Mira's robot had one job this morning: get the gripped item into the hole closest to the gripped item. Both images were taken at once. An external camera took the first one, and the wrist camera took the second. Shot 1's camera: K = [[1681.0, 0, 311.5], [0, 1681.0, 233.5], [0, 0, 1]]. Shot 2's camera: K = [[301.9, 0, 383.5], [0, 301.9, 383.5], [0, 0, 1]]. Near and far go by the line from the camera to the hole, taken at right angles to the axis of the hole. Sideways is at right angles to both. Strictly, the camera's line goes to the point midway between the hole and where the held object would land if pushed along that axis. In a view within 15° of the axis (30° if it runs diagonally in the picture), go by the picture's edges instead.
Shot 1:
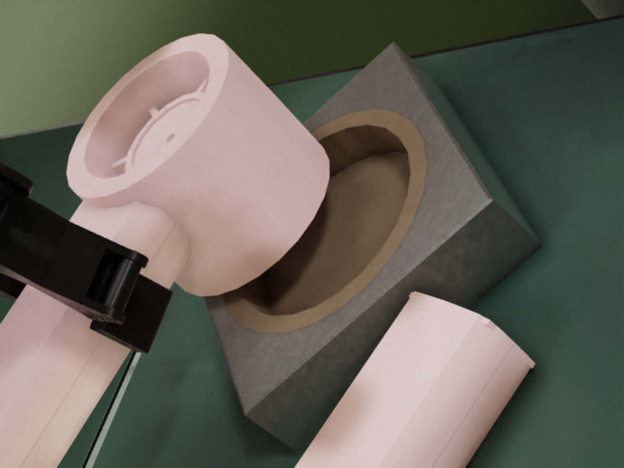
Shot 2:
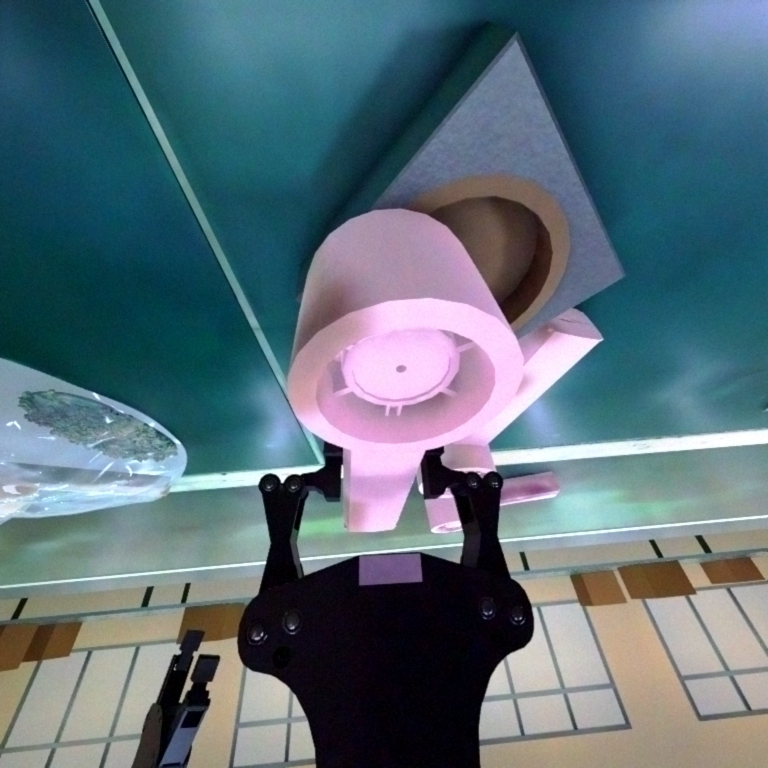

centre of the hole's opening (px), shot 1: (320, 218)
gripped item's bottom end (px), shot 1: (250, 215)
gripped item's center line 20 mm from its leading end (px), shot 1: (207, 174)
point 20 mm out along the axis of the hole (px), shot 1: (275, 180)
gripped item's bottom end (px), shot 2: (389, 297)
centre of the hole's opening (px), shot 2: (461, 289)
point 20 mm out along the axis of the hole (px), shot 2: (474, 325)
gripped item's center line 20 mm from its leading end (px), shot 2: (395, 331)
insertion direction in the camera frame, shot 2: [-0.08, -0.80, 0.59]
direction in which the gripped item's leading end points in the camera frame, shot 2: [-0.08, -0.75, 0.66]
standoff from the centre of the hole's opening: 3.4 mm
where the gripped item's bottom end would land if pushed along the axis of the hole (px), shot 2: (388, 291)
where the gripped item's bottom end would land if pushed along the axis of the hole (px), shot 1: (257, 221)
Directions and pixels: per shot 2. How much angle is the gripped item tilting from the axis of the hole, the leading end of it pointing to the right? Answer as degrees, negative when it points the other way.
-1
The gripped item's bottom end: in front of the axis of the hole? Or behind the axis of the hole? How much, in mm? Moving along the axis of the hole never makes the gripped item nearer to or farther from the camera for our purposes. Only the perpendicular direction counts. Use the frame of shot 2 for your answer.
9.2 mm in front
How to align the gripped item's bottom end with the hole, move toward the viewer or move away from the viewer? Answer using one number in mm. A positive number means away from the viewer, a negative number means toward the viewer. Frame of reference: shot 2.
+9.2
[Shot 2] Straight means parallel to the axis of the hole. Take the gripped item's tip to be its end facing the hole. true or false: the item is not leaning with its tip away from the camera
false
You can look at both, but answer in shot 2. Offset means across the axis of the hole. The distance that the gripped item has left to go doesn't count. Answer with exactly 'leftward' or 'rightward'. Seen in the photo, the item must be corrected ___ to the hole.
rightward
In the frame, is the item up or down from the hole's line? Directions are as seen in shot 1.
It's down from the line in the frame.
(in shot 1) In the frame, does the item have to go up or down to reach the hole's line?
It has to go up in the frame.
